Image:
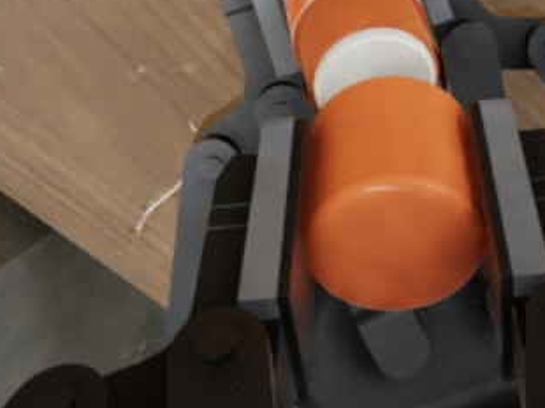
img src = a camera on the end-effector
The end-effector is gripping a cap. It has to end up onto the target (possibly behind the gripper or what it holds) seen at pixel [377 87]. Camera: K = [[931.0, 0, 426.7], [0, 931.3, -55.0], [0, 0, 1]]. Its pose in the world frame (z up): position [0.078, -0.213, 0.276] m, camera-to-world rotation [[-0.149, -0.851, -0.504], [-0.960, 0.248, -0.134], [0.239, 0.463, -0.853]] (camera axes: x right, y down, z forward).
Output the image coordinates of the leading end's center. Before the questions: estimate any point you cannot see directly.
x=391, y=140
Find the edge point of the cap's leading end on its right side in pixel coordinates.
x=469, y=123
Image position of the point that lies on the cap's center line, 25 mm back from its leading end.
x=395, y=254
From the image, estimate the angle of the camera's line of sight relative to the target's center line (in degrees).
38.3 degrees
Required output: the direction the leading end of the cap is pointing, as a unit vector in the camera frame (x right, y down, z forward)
[-0.06, -0.48, 0.87]
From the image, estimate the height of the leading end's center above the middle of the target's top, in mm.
15.5 mm
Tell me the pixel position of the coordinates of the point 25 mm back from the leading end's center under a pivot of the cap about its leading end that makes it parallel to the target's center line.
x=426, y=249
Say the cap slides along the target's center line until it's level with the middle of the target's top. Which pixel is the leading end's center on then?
x=373, y=86
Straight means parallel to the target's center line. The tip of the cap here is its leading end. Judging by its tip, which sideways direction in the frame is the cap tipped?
Right
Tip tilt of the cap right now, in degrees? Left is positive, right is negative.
-10.2°
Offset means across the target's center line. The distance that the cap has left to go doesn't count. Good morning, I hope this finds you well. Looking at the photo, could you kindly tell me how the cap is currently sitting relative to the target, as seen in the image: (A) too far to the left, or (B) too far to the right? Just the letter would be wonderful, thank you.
A
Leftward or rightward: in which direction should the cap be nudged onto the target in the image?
Rightward
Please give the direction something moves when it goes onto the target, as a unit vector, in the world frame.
[0.00, 0.00, -1.00]
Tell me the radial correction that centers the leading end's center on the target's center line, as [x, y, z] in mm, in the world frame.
[-0.5, -0.7, 0.0]
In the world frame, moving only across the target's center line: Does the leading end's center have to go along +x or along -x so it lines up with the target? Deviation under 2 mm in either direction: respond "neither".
neither
